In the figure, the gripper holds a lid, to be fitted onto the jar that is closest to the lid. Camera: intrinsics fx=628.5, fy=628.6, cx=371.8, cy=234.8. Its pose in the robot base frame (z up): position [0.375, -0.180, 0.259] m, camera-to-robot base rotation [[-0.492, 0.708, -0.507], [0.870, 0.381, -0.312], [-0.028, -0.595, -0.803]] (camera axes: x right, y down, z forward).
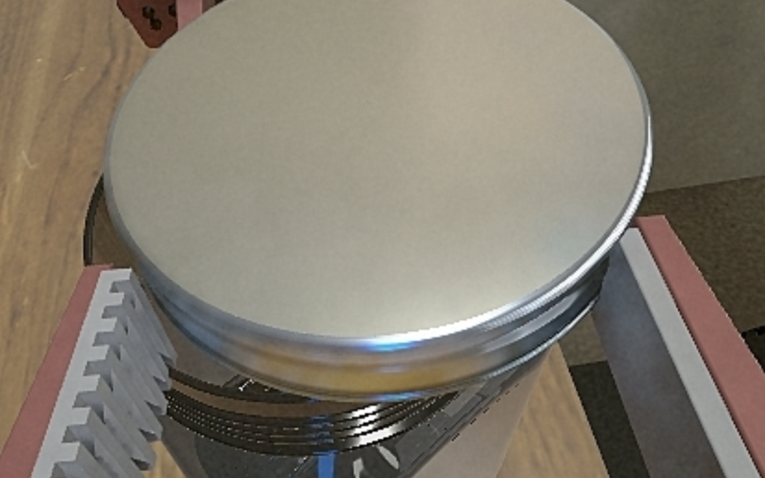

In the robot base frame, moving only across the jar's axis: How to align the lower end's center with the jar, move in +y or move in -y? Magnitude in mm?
11.4 mm -y
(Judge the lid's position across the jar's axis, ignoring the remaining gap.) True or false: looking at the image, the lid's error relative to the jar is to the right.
True
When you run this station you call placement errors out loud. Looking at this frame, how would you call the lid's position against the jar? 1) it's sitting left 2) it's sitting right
2
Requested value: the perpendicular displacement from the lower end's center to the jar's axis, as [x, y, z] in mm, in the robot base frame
[8.0, -11.4, 0.0]
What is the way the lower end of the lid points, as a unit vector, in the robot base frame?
[-0.03, 0.04, -1.00]
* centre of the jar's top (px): [302, 195]
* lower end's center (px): [381, 172]
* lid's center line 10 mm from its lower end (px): [376, 130]
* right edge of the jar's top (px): [516, 174]
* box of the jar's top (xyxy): [82, 58, 522, 401]
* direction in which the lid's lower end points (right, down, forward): [0.08, 0.59, 0.80]
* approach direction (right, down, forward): [0.03, 0.59, 0.80]
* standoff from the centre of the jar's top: 3.9 mm
